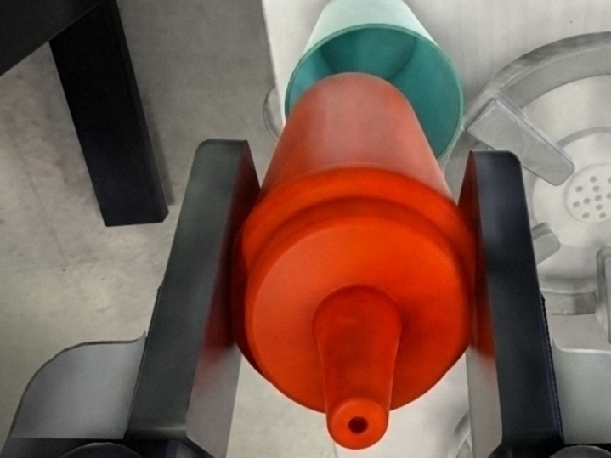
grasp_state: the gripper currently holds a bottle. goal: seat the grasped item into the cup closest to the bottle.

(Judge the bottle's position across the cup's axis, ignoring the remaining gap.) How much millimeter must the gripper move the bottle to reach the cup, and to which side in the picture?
6 mm to the right
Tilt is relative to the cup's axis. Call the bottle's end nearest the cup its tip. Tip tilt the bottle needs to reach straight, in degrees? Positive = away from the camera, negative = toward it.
-12°
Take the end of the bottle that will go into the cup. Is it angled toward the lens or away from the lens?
Away from the lens
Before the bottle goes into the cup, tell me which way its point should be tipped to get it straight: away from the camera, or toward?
Toward
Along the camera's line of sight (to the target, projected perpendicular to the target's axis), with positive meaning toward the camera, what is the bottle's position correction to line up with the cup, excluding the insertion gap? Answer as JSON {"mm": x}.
{"mm": 4}
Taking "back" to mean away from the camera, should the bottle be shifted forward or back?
forward
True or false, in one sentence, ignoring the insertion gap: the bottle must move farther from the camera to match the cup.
False, it must not move farther from the camera.
